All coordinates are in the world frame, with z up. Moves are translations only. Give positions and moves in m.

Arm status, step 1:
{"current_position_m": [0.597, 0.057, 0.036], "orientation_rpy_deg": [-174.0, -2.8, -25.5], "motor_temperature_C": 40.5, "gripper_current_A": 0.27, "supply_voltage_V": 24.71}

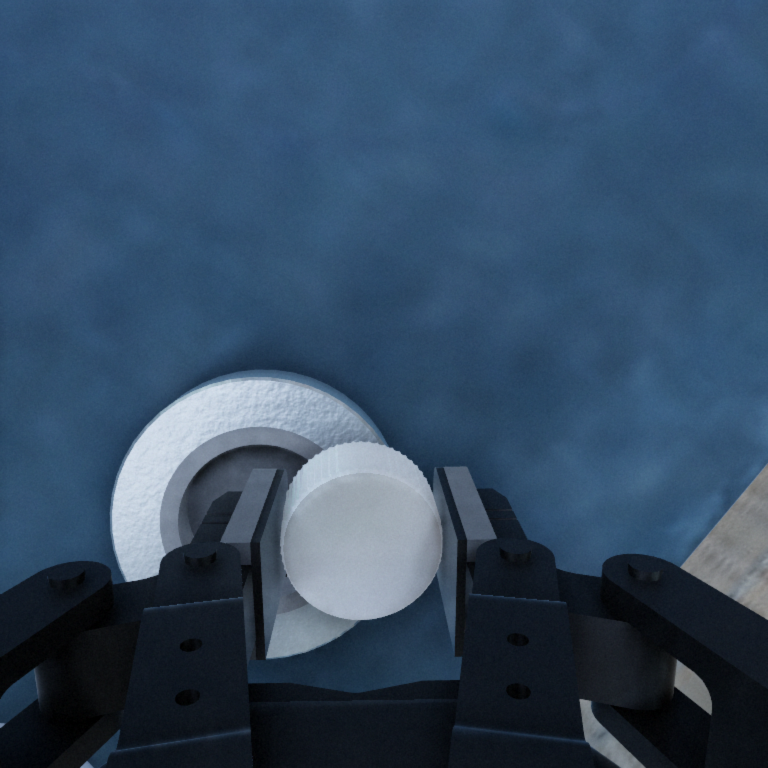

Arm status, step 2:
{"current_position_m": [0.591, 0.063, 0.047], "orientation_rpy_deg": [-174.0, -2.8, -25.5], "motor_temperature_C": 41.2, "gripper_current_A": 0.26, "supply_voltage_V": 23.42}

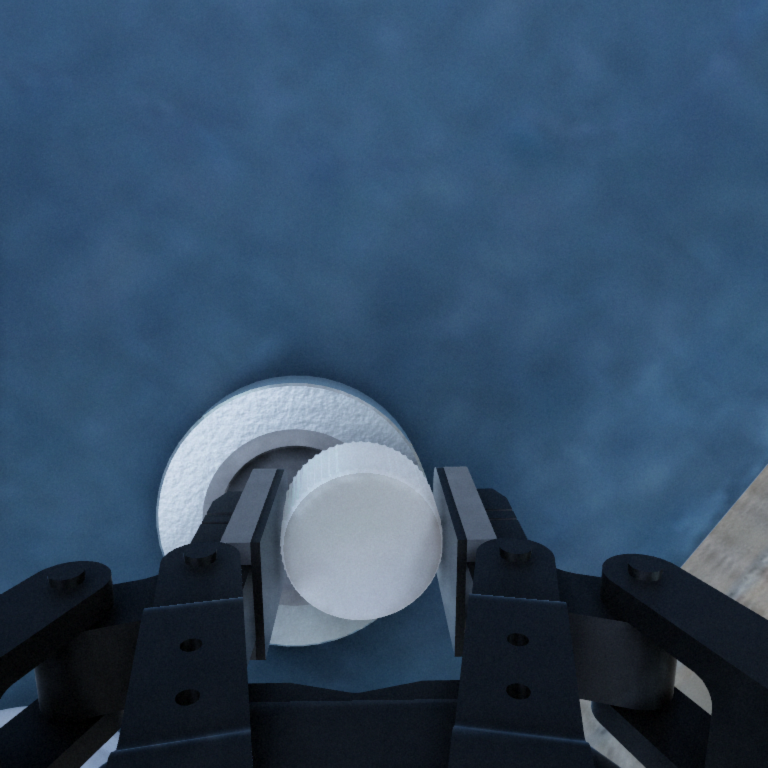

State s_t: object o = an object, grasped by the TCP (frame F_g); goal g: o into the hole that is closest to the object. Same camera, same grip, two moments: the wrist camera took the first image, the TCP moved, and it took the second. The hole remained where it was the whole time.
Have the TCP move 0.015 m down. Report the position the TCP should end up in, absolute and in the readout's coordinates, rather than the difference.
[0.591, 0.063, 0.032]

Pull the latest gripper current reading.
0.26 A
